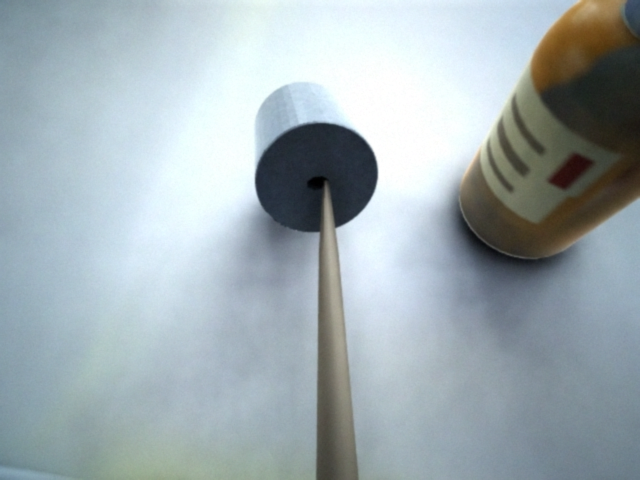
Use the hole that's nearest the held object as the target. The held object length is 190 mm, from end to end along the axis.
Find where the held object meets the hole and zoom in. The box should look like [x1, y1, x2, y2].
[290, 140, 390, 240]
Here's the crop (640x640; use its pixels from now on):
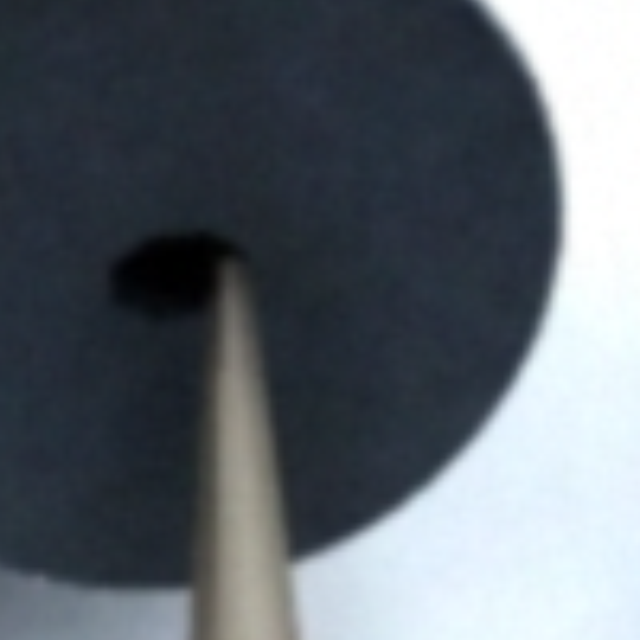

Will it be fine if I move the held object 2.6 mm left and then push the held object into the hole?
No. Tilt the held object's back end 9 deg right and 3 deg towards the camera, pivoting on its leading end. Then make that move, and push it straight in.

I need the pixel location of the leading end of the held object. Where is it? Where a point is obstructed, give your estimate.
[230, 278]

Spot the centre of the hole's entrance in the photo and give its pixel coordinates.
[179, 276]

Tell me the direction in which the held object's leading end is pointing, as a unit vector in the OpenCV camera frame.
[-0.01, -0.68, 0.73]

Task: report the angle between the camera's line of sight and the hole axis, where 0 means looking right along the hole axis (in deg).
30 deg

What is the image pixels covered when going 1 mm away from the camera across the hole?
15.7

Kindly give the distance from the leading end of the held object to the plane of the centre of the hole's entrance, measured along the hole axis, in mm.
2.1 mm

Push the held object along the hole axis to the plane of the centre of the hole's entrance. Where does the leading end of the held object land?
[224, 260]
